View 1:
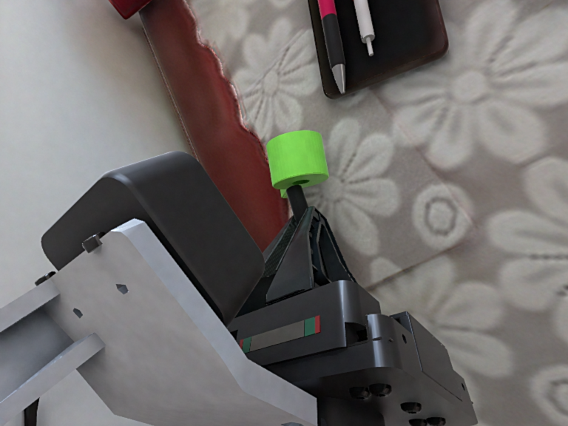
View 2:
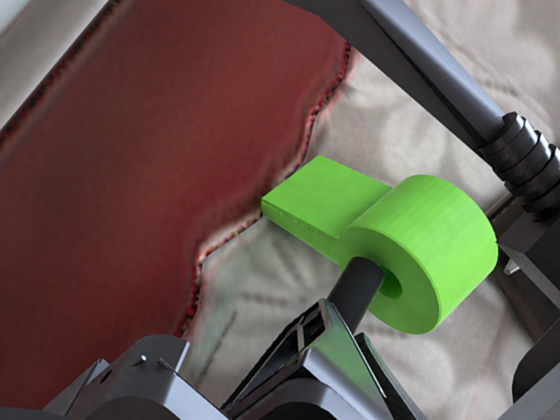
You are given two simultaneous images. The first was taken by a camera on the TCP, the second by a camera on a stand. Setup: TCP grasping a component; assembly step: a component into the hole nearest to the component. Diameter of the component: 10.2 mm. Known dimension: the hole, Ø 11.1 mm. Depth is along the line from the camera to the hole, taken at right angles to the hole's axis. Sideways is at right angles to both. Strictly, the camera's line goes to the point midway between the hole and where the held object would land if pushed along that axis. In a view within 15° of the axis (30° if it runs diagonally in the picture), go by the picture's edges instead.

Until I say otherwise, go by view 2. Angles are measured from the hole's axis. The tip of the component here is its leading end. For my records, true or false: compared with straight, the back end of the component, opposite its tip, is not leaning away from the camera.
True

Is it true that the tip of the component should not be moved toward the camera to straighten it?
No

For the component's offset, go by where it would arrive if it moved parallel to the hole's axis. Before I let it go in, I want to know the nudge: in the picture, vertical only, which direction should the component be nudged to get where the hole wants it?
Down

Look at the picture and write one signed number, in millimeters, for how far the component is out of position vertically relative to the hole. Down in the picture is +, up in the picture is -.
-5 mm

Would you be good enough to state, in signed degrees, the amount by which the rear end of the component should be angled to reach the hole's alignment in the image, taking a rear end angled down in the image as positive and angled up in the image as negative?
-15°

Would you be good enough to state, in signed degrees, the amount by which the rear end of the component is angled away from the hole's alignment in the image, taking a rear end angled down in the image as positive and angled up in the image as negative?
+15°

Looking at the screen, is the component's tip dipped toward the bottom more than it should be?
No
